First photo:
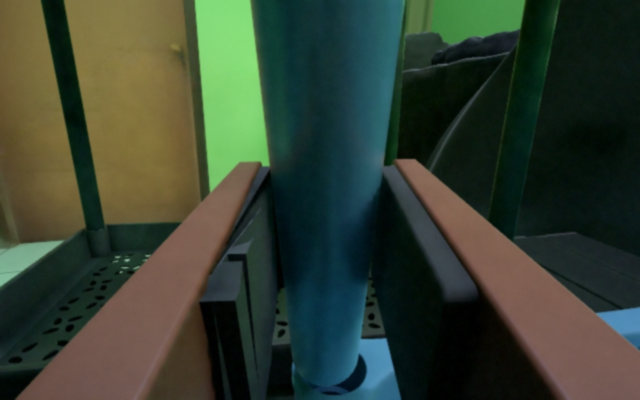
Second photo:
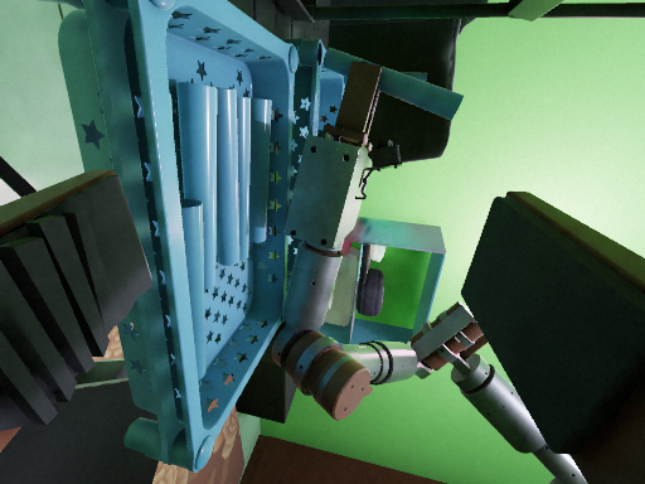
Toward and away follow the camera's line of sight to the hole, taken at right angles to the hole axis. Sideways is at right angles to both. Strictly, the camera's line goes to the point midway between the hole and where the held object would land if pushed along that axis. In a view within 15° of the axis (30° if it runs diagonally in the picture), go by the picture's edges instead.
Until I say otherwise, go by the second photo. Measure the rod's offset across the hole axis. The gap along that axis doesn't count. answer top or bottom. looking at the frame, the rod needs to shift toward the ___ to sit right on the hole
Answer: top
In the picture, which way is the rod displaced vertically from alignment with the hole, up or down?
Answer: Down
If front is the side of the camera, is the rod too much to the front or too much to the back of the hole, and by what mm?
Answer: Too much to the front, 4 mm.
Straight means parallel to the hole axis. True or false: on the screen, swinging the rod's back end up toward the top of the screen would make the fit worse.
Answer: False
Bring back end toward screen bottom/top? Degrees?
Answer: Toward screen top, 15.0°
